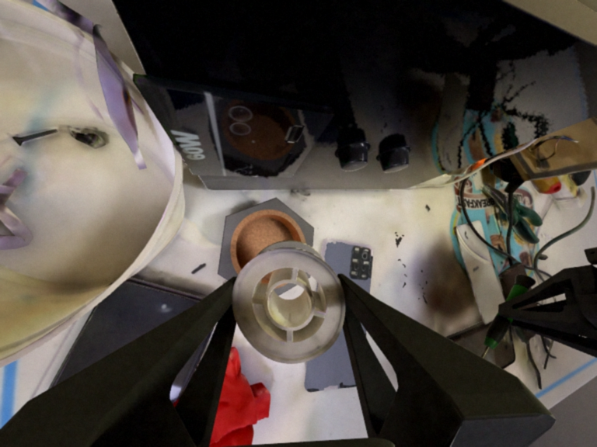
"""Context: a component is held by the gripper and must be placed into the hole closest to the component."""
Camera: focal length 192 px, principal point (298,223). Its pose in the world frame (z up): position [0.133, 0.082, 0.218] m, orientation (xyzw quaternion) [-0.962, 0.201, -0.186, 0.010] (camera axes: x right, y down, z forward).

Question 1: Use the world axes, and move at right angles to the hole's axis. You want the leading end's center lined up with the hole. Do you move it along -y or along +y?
+y

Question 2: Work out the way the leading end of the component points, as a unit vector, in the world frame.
[0.33, -0.05, -0.94]

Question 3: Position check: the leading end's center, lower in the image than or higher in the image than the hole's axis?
Lower

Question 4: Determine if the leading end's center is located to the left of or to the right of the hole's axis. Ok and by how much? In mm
Right, 3.9 mm

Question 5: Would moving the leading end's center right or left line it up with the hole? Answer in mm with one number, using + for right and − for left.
-3.9

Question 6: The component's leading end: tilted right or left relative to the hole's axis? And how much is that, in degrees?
Right, 19 deg

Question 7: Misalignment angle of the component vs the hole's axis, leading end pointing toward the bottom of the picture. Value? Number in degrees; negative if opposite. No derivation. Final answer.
-5

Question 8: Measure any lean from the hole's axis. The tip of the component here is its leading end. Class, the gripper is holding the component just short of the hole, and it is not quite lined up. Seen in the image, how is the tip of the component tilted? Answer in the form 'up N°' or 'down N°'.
up 5°

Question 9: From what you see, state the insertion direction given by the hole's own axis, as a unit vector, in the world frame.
[0.00, 0.00, -1.00]
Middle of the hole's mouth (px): (270,248)
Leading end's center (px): (289,284)
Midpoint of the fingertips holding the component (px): (288,283)
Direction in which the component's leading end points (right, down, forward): [-0.03, 0.01, 1.00]
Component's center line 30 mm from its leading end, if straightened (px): (307,296)
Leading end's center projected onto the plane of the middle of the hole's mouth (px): (274,275)
